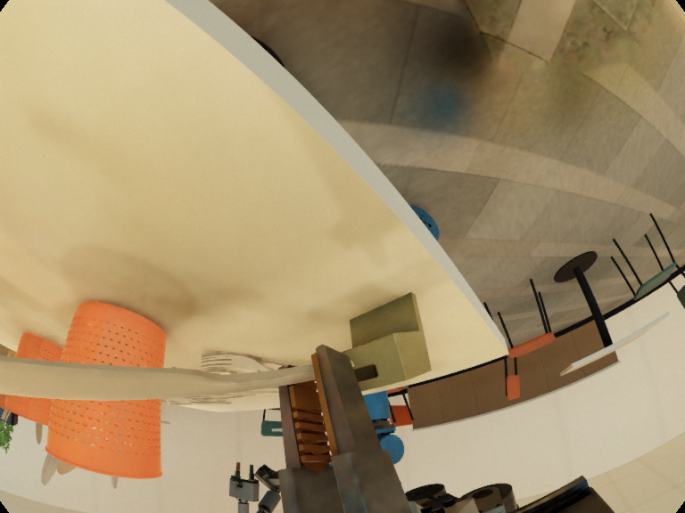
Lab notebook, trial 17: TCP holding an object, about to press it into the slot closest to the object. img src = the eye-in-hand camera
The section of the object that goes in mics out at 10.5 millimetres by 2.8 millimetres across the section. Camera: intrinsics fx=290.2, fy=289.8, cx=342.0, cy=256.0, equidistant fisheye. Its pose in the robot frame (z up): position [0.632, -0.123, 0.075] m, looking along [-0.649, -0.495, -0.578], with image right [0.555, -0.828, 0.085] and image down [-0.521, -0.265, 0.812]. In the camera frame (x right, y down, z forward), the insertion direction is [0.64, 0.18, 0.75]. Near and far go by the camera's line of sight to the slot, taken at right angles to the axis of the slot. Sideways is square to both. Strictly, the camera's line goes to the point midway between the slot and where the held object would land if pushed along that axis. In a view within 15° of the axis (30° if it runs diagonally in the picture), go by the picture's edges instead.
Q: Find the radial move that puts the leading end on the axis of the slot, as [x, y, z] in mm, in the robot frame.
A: [-0.6, -1.1, 5.0]
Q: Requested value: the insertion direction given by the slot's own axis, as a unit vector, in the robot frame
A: [-0.23, -0.95, -0.23]
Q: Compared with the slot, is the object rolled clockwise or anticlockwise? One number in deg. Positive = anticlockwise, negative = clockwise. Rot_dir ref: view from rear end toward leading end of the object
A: +18
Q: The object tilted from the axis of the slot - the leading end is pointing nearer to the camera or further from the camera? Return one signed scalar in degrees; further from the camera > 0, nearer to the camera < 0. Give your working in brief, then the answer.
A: If it were straight, the object would be seen about 39° from end-on
It's seen about 27° from end-on
Its rear end leans 39 - 27 = 12° nearer to the camera, so its leading end points further from the camera
Final answer: +12
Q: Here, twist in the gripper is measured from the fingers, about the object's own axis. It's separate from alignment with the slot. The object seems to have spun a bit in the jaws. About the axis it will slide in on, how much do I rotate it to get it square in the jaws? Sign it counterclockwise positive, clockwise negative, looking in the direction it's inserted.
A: -8°
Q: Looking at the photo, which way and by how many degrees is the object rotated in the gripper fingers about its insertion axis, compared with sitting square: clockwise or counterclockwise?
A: counterclockwise, 8°
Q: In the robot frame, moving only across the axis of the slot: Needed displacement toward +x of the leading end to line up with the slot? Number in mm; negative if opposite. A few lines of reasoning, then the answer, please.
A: Move toward the bottom of the picture ≈ 5.2 mm, along [-0.12, -0.21, 0.97]
Move further from the camera ≈ 0.0 mm, along [-0.97, 0.25, -0.07]
x: 5.2 × -0.12 + 0.0 × -0.97 = -0.6 mm
Final answer: -0.6
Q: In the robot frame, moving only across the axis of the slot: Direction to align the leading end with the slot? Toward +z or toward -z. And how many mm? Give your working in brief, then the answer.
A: Move toward the bottom of the picture ≈ 5.2 mm, along [-0.12, -0.21, 0.97]
Move further from the camera ≈ 0.0 mm, along [-0.97, 0.25, -0.07]
z: 5.2 × 0.97 + 0.0 × -0.07 = 5.0 mm
Final answer: +z, 5.0 mm
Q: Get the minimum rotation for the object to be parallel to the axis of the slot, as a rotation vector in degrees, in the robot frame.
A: [-3, -2, 11]
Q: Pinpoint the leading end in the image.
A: (351, 365)
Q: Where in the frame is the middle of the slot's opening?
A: (364, 373)
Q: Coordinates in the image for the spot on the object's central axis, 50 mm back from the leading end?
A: (281, 377)
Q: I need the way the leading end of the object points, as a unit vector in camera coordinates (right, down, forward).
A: [0.47, 0.24, 0.85]
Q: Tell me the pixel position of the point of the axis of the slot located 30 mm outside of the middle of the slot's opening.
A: (322, 382)
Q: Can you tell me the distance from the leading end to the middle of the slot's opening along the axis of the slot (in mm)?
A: 9.1 mm
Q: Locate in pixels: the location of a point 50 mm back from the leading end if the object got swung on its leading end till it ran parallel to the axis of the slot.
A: (261, 376)
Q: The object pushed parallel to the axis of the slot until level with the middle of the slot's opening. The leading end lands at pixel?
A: (362, 363)
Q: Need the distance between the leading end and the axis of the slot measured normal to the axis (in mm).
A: 5.2 mm
